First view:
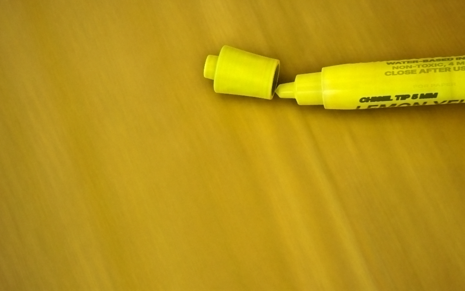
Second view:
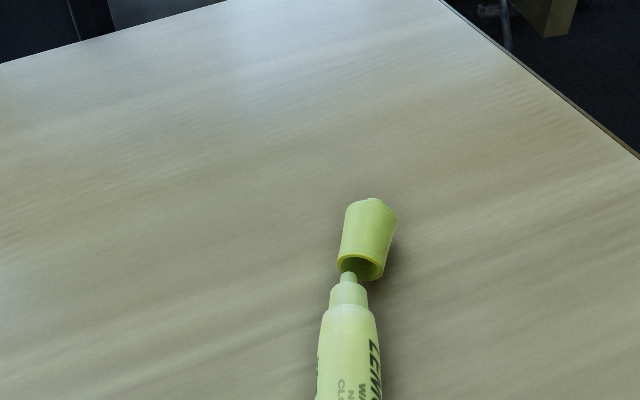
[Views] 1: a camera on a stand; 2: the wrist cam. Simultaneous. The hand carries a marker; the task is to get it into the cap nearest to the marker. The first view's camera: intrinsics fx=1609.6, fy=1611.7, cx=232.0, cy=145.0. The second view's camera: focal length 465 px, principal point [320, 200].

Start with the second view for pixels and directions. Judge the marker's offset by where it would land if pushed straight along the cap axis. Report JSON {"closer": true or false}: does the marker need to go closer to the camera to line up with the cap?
{"closer": true}
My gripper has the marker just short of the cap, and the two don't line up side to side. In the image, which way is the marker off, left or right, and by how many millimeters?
Left, 3.3 mm
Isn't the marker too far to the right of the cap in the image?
No
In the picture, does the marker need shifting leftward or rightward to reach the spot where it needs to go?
It needs shifting rightward.
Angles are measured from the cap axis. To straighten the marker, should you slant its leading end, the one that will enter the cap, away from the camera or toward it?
toward
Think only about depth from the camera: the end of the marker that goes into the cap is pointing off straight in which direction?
Away from the camera
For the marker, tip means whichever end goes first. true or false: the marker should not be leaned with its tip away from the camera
true
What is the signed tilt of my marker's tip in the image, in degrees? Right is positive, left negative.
-10°
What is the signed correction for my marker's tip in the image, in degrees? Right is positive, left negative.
10°
